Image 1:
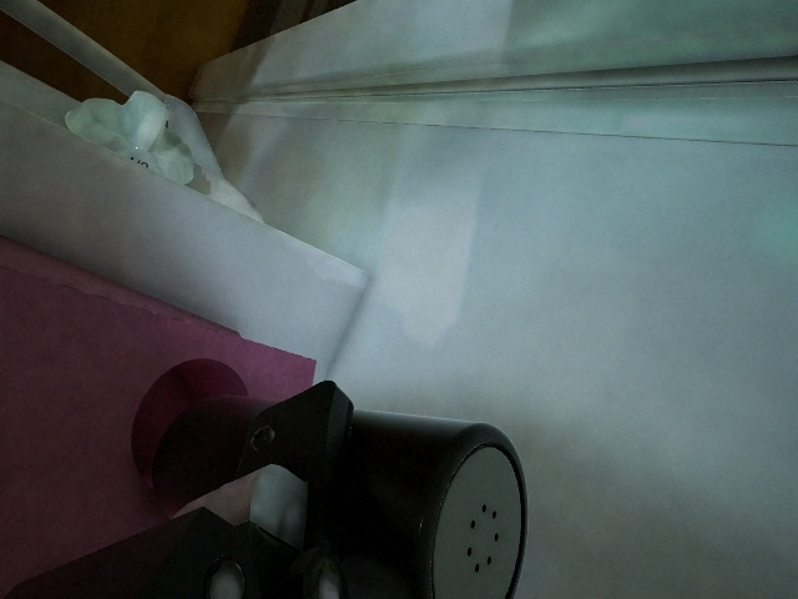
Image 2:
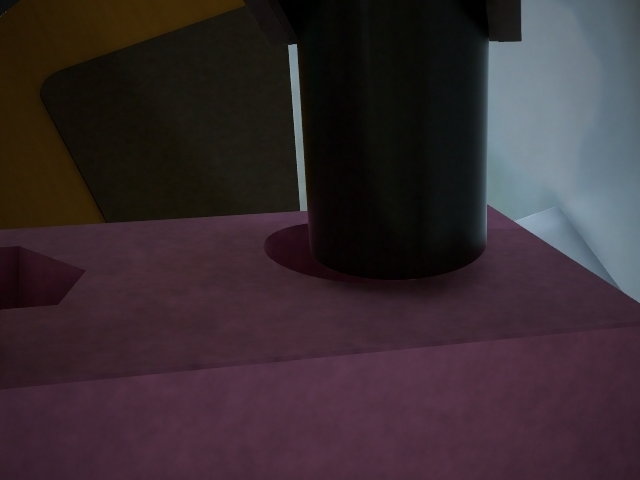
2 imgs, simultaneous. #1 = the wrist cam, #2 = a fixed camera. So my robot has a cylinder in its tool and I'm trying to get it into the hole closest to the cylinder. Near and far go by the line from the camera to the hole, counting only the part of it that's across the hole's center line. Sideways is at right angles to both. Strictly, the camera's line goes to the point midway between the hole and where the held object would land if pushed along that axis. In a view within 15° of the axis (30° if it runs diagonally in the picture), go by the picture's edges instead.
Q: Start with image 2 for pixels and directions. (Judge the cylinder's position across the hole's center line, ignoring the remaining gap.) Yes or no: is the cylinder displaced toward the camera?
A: Yes
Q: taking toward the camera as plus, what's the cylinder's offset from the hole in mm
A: +5.2 mm
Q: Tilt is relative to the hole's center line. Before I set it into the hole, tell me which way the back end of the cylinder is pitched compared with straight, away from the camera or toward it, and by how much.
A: Toward the camera by 4.1°
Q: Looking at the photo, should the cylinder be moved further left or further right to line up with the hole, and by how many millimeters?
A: Further left, 9.2 mm
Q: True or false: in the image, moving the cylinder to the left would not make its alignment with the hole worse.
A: True
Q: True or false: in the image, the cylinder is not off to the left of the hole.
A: True
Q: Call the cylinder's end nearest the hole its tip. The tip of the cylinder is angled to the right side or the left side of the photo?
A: It is angled to the right side.
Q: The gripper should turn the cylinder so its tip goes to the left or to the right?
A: So the tip goes to the left.
